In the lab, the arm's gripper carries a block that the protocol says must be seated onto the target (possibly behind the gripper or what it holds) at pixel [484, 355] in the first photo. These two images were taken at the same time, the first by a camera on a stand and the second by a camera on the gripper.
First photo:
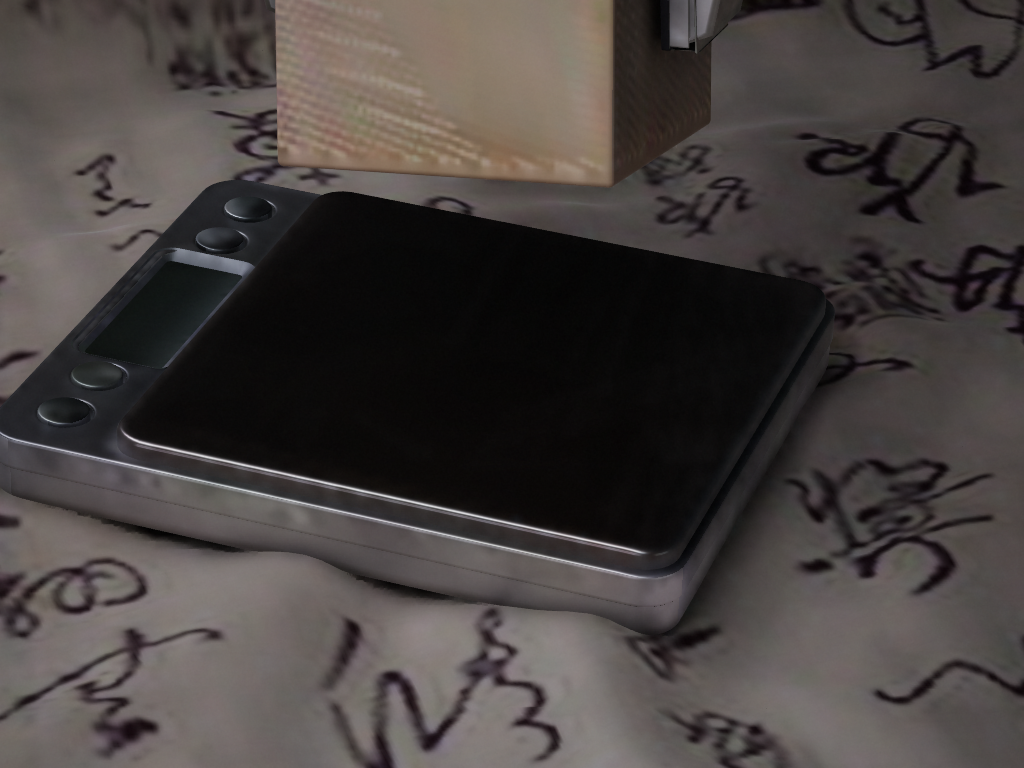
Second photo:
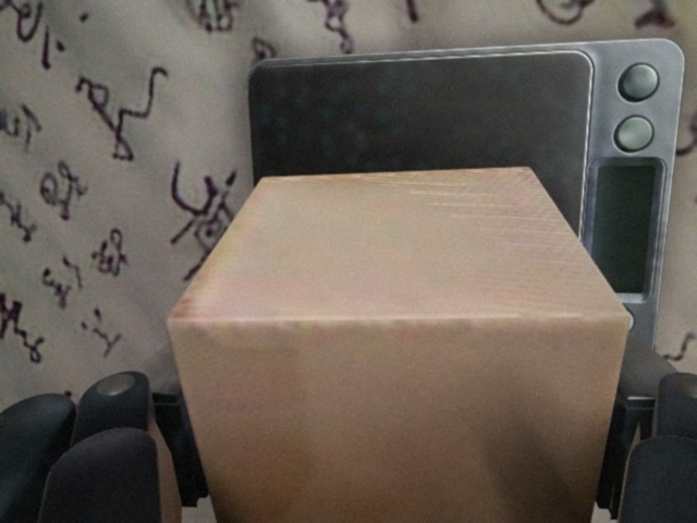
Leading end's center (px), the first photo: (499, 145)
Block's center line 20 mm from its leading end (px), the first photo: (499, 31)
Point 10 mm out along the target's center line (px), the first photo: (487, 305)
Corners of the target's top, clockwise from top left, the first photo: (325, 181), (835, 285), (671, 558), (105, 431)
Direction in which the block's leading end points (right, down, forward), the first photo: [0.00, 0.97, 0.25]
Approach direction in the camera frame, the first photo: [-0.05, 0.87, 0.50]
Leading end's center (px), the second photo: (396, 286)
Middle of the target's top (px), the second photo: (408, 229)
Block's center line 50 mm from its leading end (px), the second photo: (394, 437)
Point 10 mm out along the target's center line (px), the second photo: (404, 236)
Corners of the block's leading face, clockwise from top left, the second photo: (260, 176), (531, 165), (512, 382), (290, 382)
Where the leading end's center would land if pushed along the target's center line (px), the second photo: (413, 253)
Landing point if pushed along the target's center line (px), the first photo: (490, 335)
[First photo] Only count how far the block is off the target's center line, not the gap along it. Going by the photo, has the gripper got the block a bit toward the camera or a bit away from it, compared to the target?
A bit away from the camera, 7 mm.
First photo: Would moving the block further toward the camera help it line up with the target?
Yes
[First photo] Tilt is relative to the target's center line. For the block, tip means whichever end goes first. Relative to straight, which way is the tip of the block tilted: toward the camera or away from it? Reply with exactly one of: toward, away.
toward
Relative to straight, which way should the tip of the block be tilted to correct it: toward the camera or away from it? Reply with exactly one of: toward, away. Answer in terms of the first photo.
away
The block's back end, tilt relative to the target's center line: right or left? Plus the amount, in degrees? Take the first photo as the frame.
Left, 3°
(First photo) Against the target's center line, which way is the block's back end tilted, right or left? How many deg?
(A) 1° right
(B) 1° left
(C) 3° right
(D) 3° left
D
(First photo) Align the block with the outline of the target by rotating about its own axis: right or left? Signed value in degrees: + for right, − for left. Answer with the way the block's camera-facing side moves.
0
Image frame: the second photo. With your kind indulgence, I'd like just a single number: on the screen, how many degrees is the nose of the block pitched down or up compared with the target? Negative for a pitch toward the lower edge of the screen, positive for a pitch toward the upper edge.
+13°
